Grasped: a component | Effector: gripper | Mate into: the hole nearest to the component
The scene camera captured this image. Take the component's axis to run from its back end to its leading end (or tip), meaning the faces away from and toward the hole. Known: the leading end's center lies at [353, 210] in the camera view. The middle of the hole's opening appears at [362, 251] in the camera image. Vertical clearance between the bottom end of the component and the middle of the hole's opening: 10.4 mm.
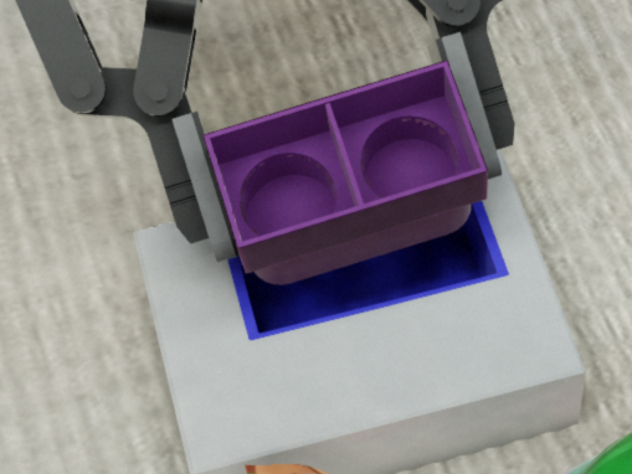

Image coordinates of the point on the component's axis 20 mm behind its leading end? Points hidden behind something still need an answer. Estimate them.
[349, 182]
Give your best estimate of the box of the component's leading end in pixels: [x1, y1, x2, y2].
[237, 139, 471, 283]
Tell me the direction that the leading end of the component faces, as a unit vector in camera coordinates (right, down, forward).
[0.05, 0.36, 0.93]
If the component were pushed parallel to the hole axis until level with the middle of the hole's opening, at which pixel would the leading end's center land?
[355, 231]
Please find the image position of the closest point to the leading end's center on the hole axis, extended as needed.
[361, 230]
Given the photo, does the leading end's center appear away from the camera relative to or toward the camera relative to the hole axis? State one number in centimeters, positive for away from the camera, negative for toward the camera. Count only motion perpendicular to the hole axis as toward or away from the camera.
0.6
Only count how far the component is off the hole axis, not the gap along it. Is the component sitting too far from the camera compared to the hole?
Yes
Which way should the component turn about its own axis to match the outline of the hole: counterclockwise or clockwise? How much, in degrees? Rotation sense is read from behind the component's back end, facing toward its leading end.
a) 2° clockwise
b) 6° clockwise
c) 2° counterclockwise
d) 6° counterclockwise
a
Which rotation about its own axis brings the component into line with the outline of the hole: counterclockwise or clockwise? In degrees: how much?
2° clockwise
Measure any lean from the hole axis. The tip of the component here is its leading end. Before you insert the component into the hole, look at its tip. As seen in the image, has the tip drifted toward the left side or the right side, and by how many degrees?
The right side, 2 degrees
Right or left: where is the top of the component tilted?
left
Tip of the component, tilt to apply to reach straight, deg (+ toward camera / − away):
11°
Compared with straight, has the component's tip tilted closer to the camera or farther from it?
Farther from the camera.
